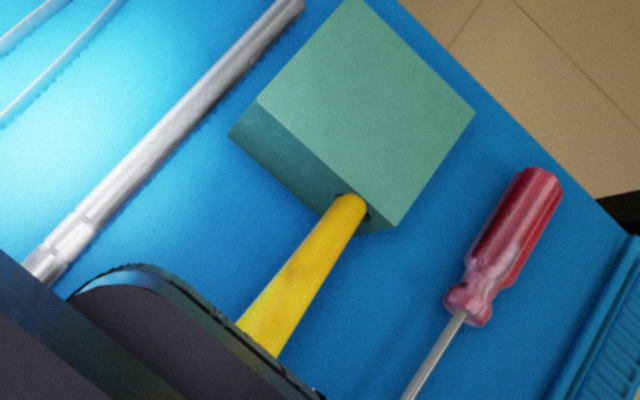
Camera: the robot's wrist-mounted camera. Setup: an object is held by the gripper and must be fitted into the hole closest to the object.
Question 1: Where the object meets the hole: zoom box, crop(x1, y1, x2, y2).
crop(230, 100, 430, 300)
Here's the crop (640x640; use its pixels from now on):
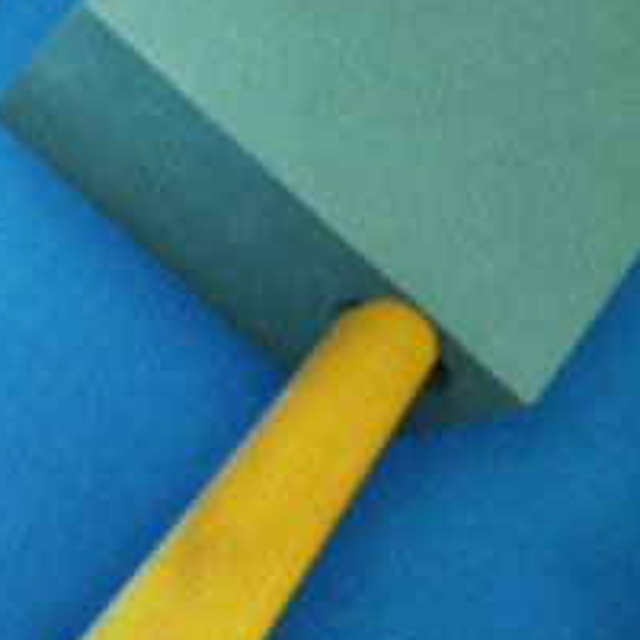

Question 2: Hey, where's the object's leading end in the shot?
(403, 320)

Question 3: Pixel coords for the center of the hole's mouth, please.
(391, 345)

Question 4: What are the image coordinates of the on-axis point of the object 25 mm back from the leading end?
(201, 590)

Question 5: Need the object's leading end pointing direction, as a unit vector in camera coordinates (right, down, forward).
[0.57, -0.73, 0.37]

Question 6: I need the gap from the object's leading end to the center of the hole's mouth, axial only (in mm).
1.1 mm

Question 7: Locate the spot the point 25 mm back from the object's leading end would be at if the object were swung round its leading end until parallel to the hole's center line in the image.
(201, 591)

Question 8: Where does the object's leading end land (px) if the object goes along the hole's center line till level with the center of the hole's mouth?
(411, 309)

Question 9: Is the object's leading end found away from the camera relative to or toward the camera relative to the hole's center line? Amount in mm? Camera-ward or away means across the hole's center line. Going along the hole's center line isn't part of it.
Toward, 8.1 mm

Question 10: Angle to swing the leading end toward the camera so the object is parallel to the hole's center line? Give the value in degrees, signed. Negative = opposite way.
1.0
